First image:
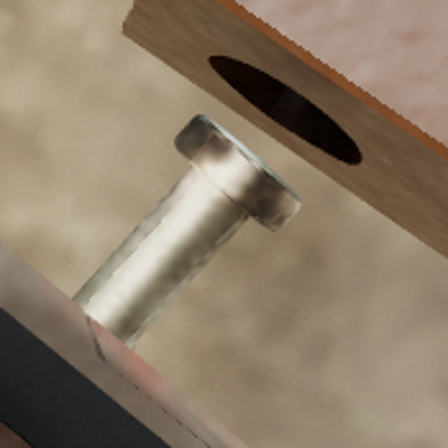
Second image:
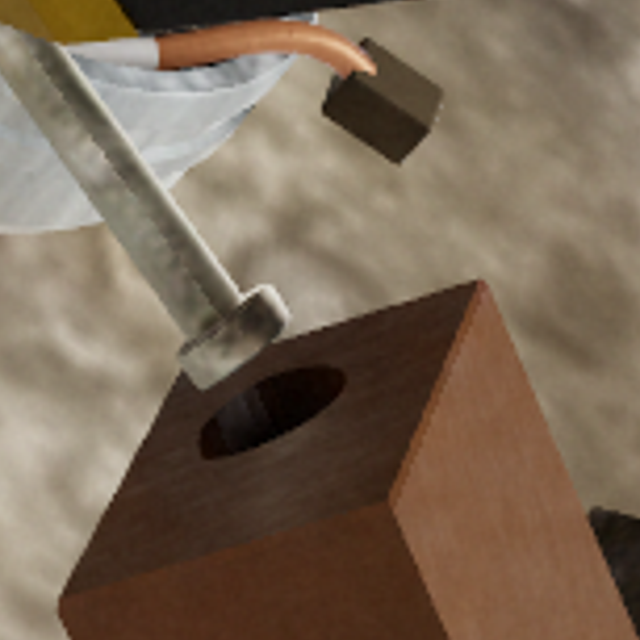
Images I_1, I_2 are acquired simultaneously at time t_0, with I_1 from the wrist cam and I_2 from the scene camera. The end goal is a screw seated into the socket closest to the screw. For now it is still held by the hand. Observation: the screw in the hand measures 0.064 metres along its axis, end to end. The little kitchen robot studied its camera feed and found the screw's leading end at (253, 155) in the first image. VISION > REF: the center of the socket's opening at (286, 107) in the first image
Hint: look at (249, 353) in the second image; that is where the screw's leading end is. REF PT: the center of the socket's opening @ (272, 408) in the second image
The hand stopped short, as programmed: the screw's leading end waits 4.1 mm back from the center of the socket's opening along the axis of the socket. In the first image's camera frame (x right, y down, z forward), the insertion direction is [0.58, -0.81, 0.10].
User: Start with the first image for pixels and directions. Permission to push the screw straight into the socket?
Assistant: No. Swing the screw's rear end 7 degrees right and 15 degrees closer to the camera, pivoting on its leading end. Then slide it straight in.

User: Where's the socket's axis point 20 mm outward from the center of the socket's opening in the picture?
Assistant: (118, 343)

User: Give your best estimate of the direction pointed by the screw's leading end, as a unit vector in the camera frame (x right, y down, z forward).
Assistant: [0.65, -0.74, -0.17]

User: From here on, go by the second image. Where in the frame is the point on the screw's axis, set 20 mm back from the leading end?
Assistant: (69, 102)

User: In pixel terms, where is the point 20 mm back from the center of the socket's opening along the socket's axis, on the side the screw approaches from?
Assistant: (151, 137)

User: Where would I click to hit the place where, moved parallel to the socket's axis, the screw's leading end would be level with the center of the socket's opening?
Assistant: (273, 408)

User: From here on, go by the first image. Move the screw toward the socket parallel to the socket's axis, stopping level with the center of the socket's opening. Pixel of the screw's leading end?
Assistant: (287, 107)
